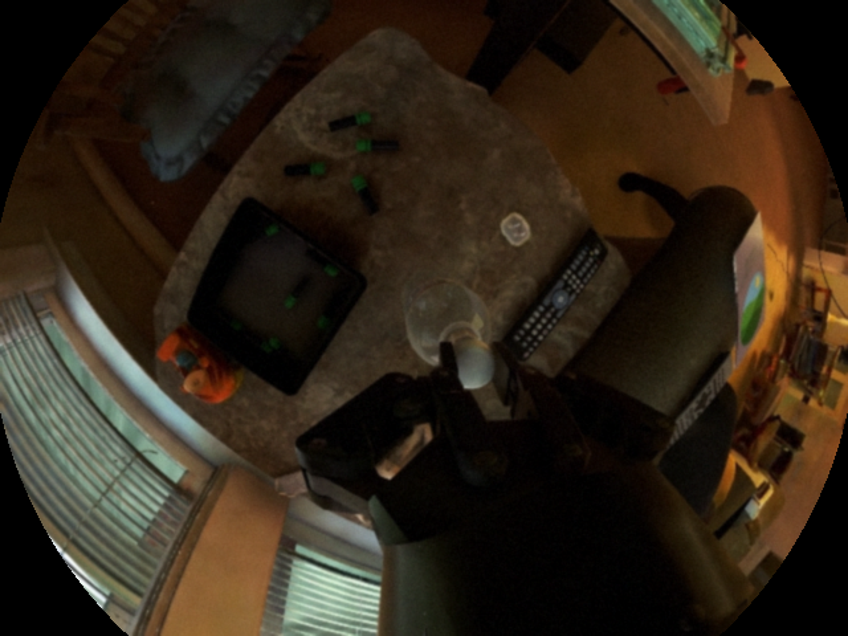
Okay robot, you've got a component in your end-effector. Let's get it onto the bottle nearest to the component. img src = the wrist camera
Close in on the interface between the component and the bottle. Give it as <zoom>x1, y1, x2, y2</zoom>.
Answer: <zoom>400, 270, 540, 410</zoom>
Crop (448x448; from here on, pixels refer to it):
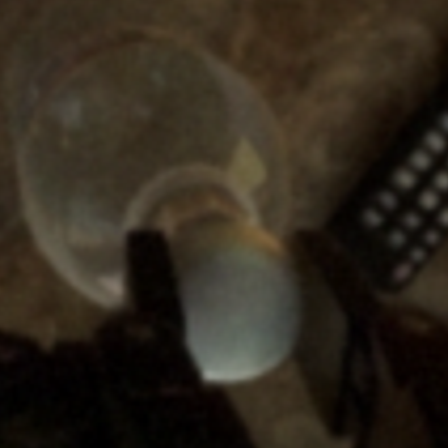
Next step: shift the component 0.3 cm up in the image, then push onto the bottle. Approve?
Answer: No. Swing the component's back end 6 degrees right, pivoting on its leading end. Then make that move, and guide it straight on.
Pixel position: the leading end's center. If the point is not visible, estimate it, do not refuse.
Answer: [224, 292]
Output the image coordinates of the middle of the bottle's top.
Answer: [208, 256]
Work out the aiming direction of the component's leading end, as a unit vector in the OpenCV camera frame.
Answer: [-0.01, -0.22, 0.98]
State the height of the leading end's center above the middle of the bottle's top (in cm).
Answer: 0.9
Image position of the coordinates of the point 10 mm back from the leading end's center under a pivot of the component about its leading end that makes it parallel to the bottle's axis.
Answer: [239, 315]
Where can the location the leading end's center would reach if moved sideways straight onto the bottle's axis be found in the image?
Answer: [221, 275]
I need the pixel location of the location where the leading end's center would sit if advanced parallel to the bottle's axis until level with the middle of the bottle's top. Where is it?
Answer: [211, 273]
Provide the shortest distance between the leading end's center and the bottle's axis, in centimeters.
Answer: 0.4
